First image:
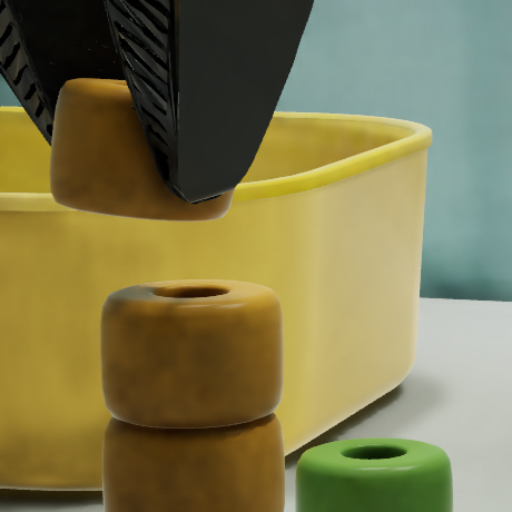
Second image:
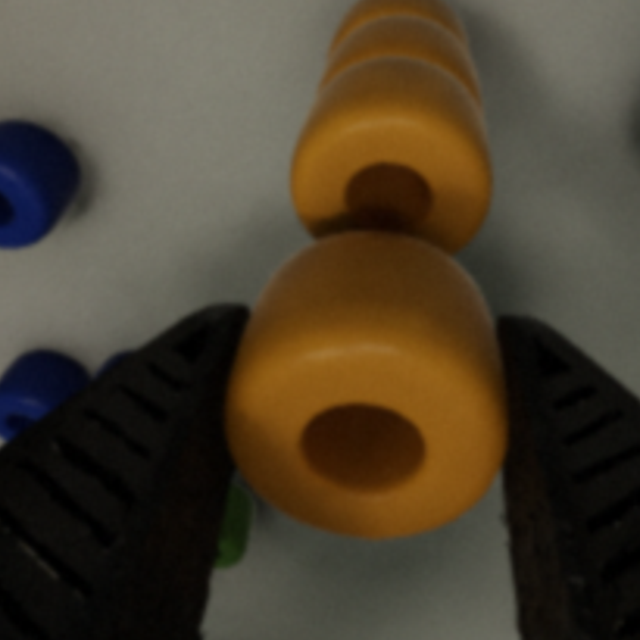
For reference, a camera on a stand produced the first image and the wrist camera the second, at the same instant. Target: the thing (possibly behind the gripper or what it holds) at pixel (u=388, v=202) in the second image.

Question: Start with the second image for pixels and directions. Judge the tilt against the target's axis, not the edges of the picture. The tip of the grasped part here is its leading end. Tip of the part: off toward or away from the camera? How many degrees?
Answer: Away, 7°
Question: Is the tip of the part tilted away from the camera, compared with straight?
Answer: Yes
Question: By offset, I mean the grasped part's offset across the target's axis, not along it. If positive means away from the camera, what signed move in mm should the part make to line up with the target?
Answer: -8.2 mm
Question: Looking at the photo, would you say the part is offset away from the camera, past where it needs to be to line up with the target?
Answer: Yes
